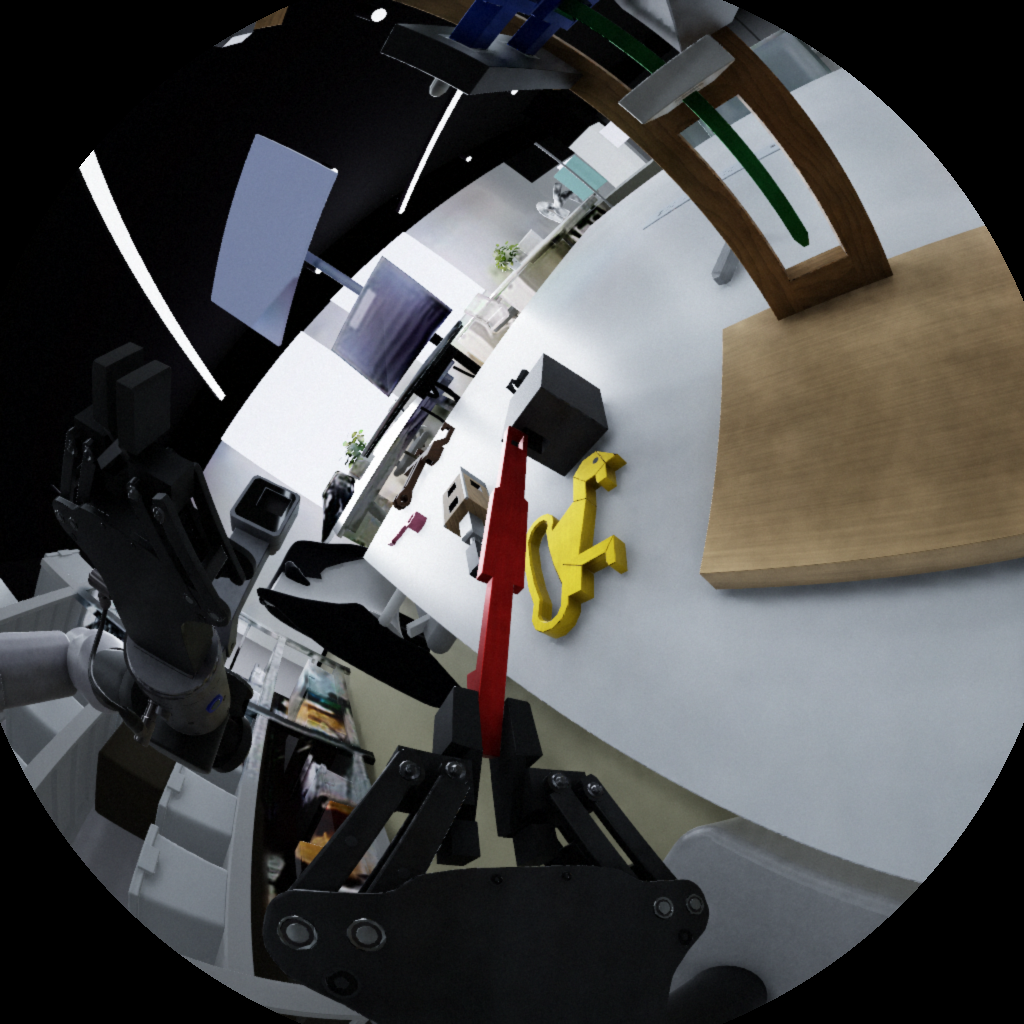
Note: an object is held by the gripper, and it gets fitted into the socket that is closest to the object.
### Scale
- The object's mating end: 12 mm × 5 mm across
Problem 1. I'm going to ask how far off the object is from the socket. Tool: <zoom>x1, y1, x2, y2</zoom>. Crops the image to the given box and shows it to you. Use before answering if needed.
<zoom>460, 340, 600, 480</zoom>
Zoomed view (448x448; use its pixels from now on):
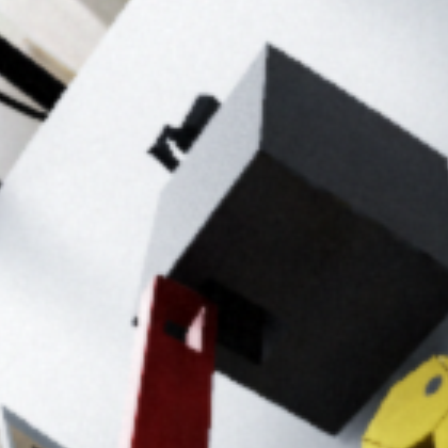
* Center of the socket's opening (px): [233, 322]
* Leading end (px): [181, 289]
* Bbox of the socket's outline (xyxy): [174, 275, 293, 366]
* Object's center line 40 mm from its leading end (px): [166, 430]
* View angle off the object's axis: 30°
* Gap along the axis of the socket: 2 mm
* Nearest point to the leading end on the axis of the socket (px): [233, 328]
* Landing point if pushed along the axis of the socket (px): [182, 283]
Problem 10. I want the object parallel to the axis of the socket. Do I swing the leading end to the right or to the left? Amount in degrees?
Right, 2°
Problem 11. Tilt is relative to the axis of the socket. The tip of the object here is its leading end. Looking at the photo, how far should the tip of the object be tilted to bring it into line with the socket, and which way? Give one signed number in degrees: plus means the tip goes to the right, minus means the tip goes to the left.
2°
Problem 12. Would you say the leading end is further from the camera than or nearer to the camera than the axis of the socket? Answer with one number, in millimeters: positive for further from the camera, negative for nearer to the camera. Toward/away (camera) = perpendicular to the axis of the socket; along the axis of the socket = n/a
-7
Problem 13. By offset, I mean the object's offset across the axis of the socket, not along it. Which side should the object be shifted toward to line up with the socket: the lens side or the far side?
the far side
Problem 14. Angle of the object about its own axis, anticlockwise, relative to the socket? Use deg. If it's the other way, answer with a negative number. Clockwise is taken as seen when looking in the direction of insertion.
+3
